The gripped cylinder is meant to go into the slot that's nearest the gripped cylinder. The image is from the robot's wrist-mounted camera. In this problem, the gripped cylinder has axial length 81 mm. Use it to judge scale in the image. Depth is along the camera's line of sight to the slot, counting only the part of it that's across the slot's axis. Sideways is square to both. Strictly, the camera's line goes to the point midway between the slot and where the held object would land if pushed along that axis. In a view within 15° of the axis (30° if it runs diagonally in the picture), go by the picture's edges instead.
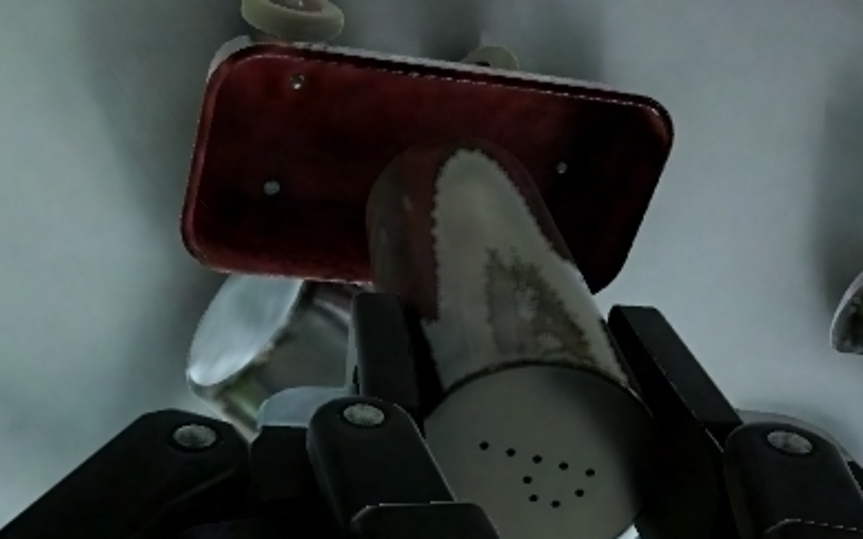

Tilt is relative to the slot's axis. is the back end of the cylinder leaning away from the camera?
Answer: no
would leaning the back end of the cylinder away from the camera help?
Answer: yes
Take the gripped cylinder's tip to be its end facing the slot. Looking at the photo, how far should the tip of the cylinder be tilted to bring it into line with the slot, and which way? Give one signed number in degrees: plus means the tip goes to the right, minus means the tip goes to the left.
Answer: -7°
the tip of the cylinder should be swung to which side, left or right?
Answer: left
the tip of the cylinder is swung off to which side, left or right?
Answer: right
